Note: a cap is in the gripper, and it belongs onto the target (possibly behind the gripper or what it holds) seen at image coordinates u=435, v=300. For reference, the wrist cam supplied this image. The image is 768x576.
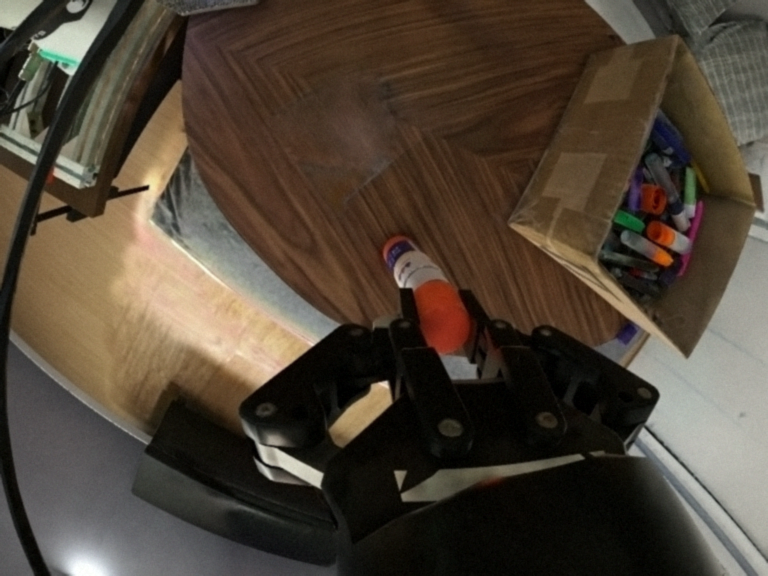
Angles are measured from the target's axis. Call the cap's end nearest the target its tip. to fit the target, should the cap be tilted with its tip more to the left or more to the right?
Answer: left
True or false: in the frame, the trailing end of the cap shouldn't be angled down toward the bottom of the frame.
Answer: True
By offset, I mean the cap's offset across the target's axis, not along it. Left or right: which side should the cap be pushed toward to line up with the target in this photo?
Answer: right
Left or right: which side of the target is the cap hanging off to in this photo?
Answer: left
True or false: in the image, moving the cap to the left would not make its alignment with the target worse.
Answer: False
